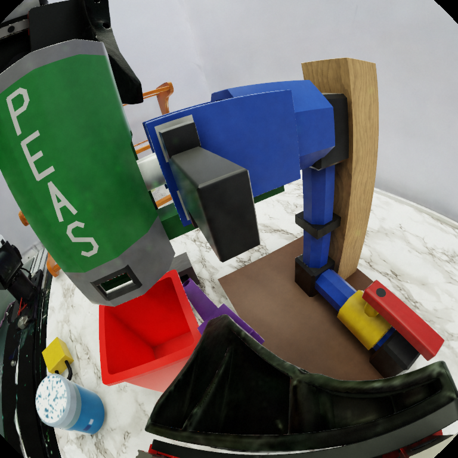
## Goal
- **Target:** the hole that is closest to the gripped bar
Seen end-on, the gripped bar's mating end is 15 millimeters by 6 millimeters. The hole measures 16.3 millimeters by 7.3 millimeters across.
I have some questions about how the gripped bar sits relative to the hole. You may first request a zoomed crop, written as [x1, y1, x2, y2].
[150, 240, 250, 340]
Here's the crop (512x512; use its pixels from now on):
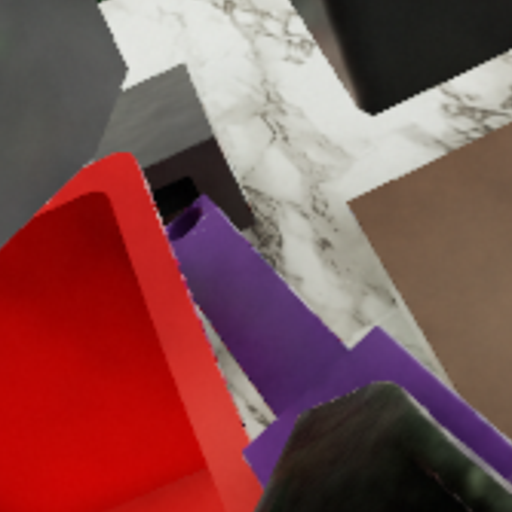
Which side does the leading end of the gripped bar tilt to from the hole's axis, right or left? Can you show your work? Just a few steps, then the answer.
Leading end at (183, 221)
50 mm back along its center line: (252, 307)
If it were straight, that would be at (219, 340)
The difference has a component of 40.2 px right
At about 5.67 px/mm, that's 40.2 / 5.67 = 7.1 mm
Its rear end leans asin(7.1 / 50) = 8° that way, so its leading end points left
Answer: Left
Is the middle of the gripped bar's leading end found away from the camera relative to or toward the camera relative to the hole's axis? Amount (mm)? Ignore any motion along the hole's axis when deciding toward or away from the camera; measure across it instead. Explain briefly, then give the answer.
Leading end at (183, 221), hole at (164, 201)
Gap along the axis ≈ 19.2 mm
Pushed straight in, it lands at (173, 186)
Its miss has a component of 12.6 px toward the camera
Scale that way ≈ 3.87 px/mm
Offset = 12.6 / 3.87 = 3.3 mm
Answer: Toward, 3.3 mm
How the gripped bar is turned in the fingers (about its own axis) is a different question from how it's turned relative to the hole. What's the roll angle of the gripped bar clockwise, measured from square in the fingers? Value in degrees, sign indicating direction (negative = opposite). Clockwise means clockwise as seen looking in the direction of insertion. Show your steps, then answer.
Across its leading end, its midline runs from (161, 242) to (206, 200)
Square in the fingers, that would run from (161, 242) to (206, 199)
So it's rolled about 1° clockwise
Answer: +1
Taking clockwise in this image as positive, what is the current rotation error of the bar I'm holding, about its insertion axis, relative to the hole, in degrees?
-15°
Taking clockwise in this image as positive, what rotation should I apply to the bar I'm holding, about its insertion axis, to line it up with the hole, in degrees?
+15°
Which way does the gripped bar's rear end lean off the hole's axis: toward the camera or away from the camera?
Toward
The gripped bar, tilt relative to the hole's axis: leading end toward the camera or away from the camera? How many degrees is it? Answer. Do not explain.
Away, 5 deg
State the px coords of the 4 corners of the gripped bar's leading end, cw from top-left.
(154, 235), (199, 193), (213, 207), (167, 249)
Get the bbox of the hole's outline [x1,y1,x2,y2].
[126, 174, 202, 228]
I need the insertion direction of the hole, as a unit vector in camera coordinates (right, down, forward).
[-0.31, -0.19, 0.93]
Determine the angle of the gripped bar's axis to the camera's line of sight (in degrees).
23 deg
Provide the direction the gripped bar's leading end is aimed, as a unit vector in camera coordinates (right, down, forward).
[-0.42, -0.07, 0.90]
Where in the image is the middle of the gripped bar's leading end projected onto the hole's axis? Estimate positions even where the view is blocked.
(174, 237)
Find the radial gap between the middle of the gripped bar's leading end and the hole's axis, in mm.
4.4 mm
